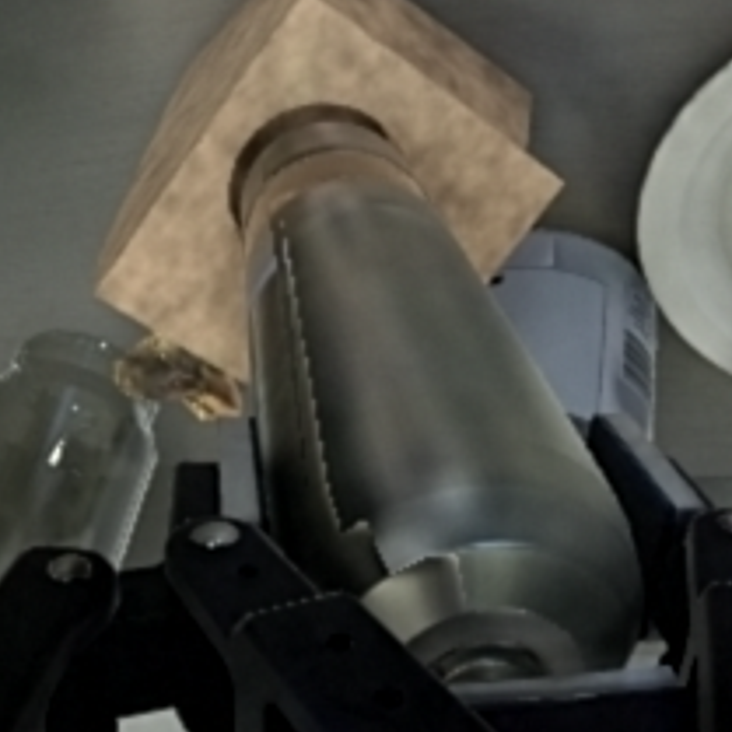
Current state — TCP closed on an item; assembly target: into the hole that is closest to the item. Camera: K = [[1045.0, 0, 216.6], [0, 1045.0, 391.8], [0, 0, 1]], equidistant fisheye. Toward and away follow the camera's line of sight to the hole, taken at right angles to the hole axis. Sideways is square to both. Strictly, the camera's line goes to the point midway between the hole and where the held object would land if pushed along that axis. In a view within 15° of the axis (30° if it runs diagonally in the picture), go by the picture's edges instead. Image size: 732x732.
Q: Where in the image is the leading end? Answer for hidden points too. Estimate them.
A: x=329, y=206
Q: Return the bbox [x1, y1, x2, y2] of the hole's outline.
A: [228, 103, 411, 282]
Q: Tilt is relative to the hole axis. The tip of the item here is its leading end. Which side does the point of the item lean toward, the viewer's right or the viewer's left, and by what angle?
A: The viewer's right, 4°
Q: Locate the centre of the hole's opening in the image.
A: x=321, y=194
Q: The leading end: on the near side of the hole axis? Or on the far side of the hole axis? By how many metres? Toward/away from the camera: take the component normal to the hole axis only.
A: 0.004 m to the far side
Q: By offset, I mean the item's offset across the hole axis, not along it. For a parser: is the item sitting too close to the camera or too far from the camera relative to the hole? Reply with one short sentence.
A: It is too far from the camera.
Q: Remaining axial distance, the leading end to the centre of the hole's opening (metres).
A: Hard to tell at this size: probably 0.000 to 0.029 m. A closer look would help.
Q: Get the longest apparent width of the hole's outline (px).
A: 186
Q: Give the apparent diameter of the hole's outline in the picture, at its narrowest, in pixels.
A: 176
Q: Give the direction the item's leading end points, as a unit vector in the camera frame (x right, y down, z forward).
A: [0.00, -0.45, 0.89]
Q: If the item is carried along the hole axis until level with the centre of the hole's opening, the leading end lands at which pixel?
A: x=328, y=204
